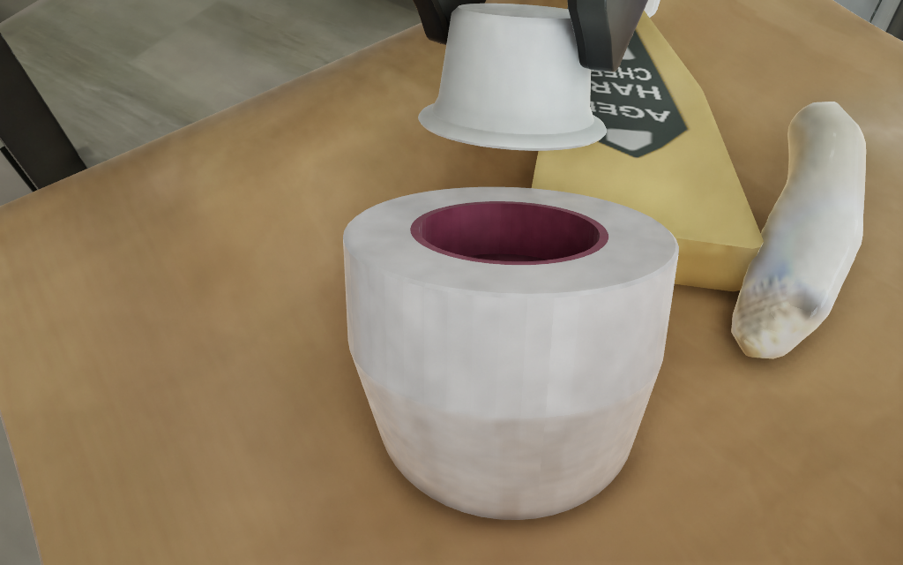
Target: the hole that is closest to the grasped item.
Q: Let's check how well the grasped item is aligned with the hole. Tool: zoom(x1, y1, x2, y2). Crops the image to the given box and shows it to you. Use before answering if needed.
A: zoom(360, 0, 740, 380)
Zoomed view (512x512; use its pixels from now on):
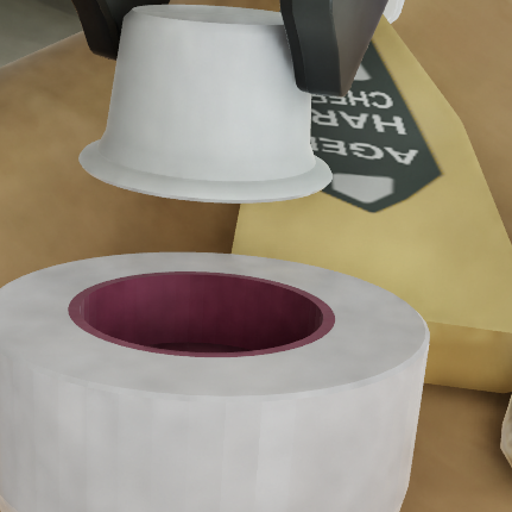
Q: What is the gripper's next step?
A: Tilt the grasped item's rear end 3 degrees left and 4 degrees farther from the camera, pivoting on its leading end. Shift the grasped item 2 mm farther from the camera. Then push it straight in.
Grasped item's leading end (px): (204, 167)
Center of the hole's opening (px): (200, 308)
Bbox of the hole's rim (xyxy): [79, 274, 323, 352]
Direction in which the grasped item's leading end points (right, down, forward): [-0.05, 0.89, 0.45]
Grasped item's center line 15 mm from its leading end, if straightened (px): (209, 65)
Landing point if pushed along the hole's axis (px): (197, 312)
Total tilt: 4 degrees
